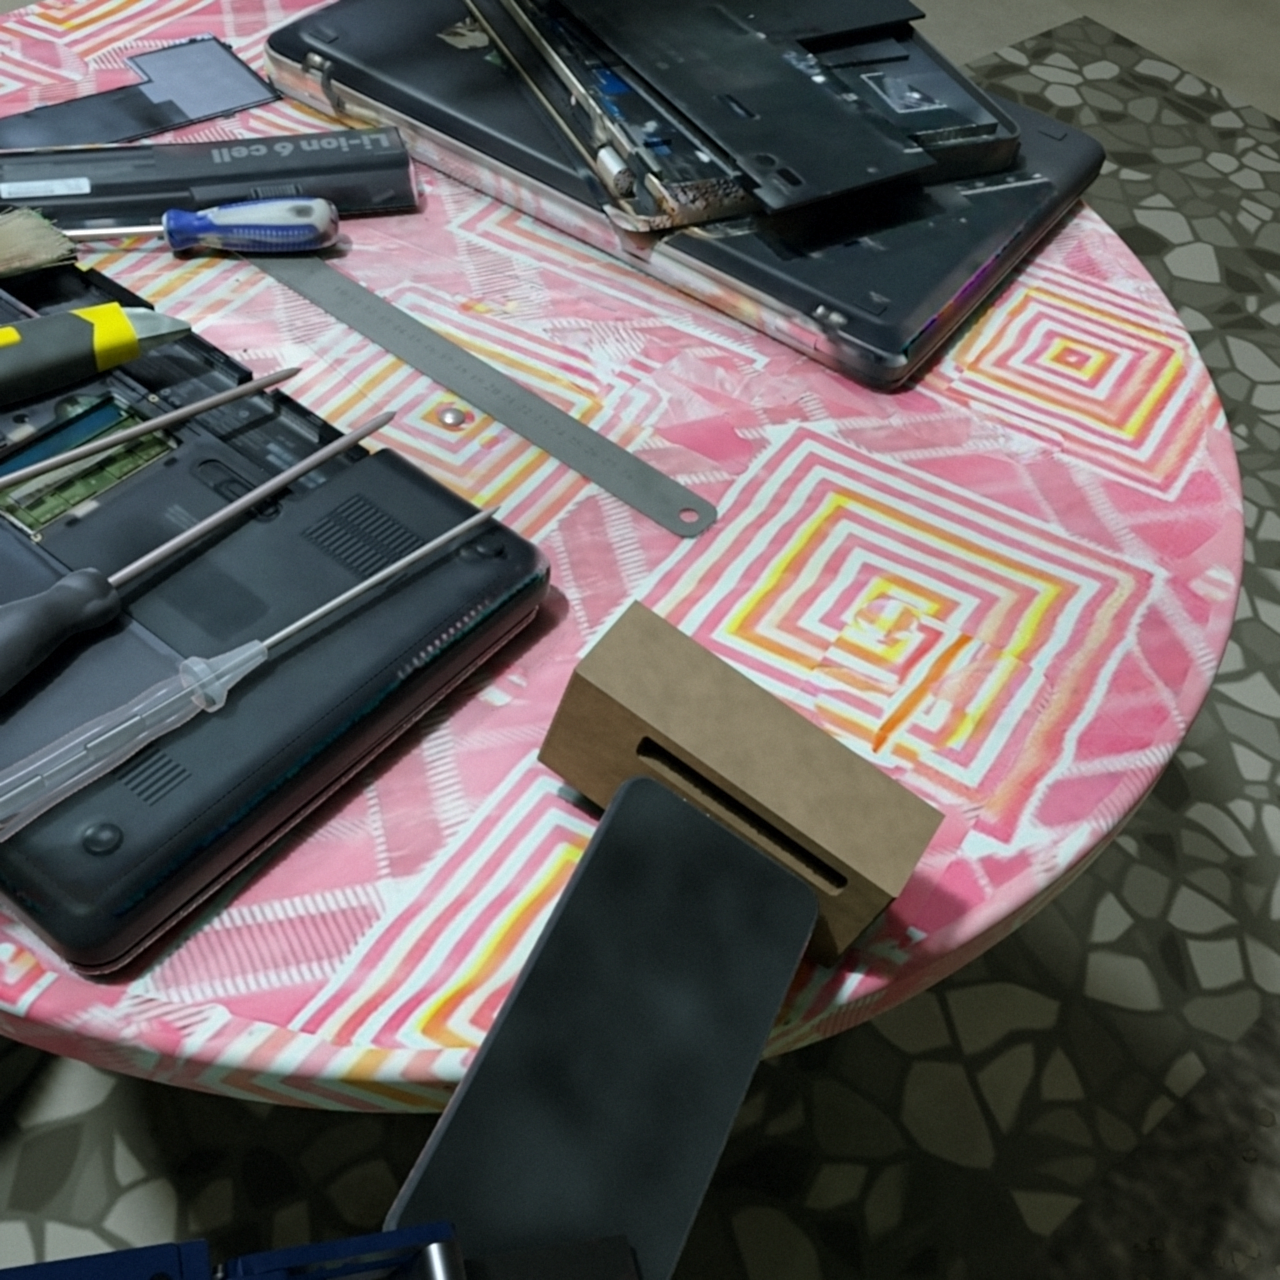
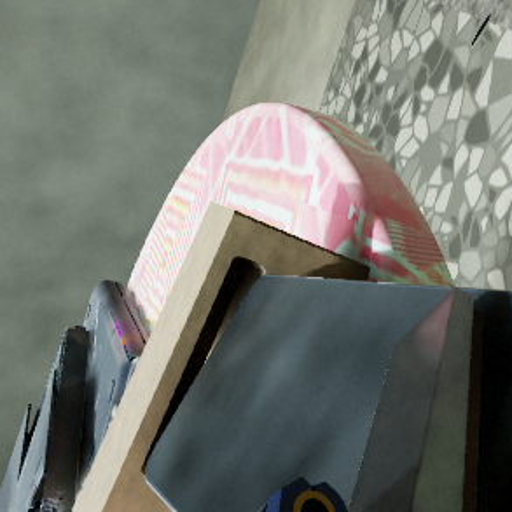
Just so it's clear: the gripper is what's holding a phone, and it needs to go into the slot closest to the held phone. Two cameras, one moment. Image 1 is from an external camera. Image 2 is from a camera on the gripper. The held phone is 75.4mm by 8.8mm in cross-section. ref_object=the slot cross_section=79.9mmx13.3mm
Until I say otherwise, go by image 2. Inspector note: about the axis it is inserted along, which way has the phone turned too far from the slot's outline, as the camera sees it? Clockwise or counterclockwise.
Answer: clockwise
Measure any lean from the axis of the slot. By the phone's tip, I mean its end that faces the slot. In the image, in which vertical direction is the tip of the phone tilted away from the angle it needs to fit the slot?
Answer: Down
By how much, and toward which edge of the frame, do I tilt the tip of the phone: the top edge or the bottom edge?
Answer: 8° toward the top edge
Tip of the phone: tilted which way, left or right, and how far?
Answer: 4° to the left
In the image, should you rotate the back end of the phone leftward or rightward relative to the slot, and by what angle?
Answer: Leftward, 4°
